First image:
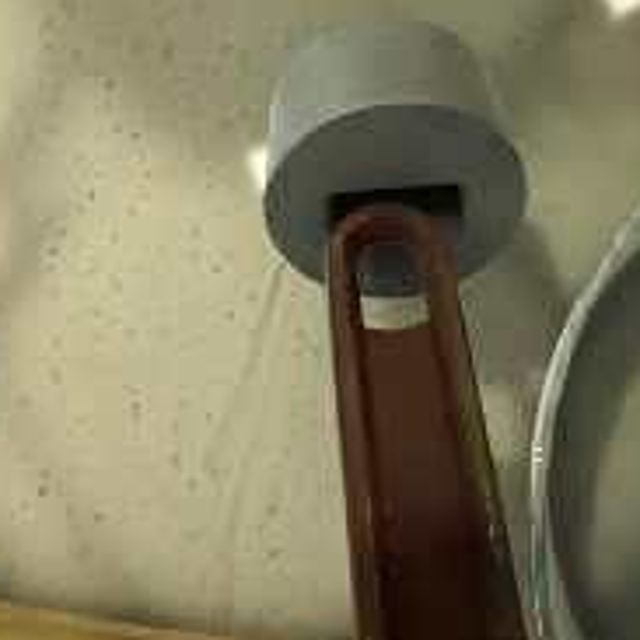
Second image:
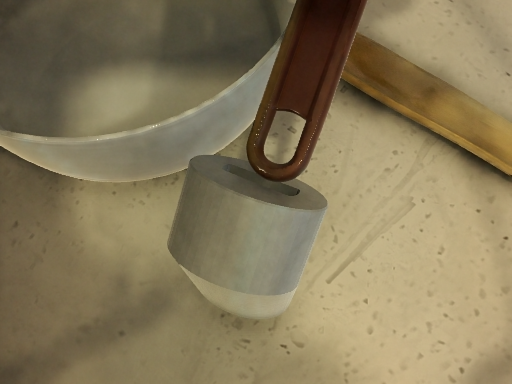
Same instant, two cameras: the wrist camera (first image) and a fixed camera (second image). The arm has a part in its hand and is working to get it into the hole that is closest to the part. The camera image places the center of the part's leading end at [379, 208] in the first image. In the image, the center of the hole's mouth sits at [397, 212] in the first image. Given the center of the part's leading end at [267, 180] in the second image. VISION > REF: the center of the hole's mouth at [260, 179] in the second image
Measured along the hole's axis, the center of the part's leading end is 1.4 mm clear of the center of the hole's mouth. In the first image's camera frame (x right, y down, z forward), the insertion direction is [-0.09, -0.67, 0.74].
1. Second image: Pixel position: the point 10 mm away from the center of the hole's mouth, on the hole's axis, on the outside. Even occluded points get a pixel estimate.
[269, 150]
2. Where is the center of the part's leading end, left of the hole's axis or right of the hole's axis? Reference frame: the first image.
Left
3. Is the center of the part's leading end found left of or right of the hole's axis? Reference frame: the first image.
Left
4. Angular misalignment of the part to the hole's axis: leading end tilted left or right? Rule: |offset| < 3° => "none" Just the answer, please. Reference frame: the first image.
none
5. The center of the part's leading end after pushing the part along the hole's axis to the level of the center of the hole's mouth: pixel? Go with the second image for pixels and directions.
[266, 184]
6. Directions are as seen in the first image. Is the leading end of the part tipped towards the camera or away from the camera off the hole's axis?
Towards
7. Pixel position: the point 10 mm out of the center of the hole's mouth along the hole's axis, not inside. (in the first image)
[402, 253]
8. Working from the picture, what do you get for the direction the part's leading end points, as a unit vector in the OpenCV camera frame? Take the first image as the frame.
[-0.12, -0.83, 0.55]
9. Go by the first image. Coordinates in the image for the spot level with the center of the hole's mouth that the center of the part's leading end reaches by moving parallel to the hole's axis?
[379, 203]
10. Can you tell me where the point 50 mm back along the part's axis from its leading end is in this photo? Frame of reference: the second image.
[323, 28]
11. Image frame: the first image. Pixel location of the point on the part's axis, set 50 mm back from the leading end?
[420, 519]
